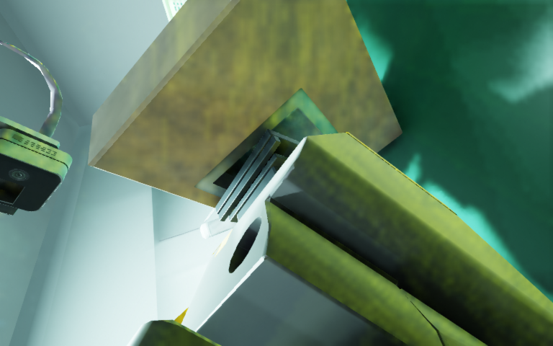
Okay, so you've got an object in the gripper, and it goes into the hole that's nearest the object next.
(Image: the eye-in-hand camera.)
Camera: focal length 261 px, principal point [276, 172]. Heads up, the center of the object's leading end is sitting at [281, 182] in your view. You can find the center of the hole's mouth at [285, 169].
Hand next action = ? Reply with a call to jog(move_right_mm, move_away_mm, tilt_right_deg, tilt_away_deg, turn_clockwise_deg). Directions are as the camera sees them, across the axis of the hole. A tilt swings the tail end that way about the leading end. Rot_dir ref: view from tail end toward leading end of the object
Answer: jog(4.3, -1.9, 1, 5, 16)
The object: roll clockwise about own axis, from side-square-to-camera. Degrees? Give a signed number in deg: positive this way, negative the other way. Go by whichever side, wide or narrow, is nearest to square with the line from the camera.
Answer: -36
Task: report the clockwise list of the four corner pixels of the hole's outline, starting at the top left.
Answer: [212, 183], [297, 106], [345, 158], [277, 211]
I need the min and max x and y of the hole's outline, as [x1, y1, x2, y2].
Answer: [212, 106, 345, 211]
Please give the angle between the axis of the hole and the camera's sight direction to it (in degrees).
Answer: 53
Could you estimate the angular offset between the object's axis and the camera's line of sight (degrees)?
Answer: 50
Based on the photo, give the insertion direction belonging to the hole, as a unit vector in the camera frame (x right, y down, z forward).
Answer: [-0.37, -0.70, 0.61]
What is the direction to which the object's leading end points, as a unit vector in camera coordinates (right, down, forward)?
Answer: [-0.33, -0.65, 0.68]
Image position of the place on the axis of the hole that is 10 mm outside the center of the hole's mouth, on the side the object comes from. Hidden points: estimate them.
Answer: [294, 185]
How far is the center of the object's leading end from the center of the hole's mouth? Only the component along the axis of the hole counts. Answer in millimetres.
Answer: 4.1 mm
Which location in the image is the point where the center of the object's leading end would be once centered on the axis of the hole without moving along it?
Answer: [289, 176]
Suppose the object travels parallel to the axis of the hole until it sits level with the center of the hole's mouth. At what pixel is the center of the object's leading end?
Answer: [278, 176]
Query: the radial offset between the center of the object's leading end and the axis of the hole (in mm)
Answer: 4.7
